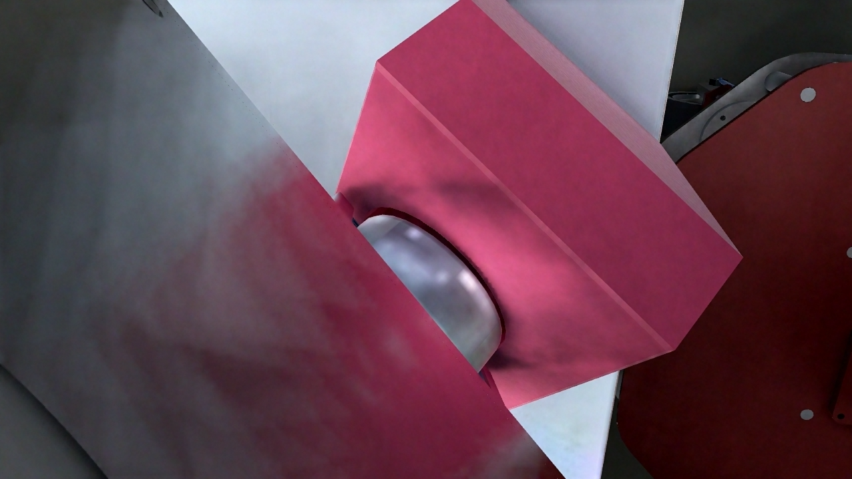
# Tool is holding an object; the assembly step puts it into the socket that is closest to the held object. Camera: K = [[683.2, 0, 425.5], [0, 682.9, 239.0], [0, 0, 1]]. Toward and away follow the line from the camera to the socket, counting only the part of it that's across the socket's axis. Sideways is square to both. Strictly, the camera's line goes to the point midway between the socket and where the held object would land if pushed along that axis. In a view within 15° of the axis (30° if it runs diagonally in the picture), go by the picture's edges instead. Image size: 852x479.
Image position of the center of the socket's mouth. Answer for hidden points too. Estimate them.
(430, 282)
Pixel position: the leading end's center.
(432, 282)
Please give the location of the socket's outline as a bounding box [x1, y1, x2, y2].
[363, 207, 505, 351]
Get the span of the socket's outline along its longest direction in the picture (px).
189
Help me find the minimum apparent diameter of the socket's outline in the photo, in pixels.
74
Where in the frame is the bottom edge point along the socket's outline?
(496, 350)
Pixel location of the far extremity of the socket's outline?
(407, 305)
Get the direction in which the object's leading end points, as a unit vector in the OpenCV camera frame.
[0.65, -0.63, 0.42]
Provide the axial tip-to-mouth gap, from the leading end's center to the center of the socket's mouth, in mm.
1.1
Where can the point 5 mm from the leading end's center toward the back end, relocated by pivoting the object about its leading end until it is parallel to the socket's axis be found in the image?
(418, 296)
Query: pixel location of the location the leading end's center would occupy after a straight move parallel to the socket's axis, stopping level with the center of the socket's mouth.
(435, 279)
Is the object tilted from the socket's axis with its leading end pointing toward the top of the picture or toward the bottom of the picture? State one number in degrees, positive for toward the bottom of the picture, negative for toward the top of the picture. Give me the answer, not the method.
-1
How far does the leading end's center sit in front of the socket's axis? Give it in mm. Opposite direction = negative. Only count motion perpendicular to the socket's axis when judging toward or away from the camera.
3.0
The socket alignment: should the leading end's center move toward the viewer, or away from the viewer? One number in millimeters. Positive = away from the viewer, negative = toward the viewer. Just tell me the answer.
3.0
